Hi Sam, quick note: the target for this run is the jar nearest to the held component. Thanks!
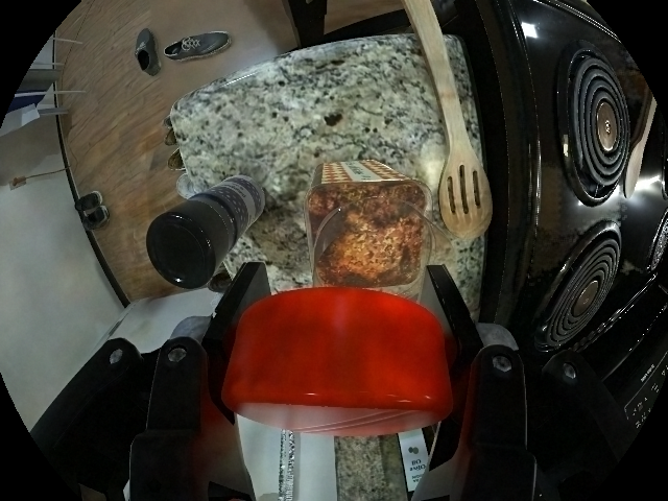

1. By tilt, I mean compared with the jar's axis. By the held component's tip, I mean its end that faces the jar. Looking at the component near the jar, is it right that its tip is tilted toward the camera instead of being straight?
Yes
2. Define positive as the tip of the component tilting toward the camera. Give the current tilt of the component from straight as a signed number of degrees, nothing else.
13
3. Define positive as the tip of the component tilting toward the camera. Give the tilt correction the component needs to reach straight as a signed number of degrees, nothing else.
-13
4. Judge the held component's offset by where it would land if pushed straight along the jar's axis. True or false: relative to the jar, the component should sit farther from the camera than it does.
False
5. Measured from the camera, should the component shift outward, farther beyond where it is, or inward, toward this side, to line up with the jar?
Inward
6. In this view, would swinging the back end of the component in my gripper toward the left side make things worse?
Yes
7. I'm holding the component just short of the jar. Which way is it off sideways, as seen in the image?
Left.
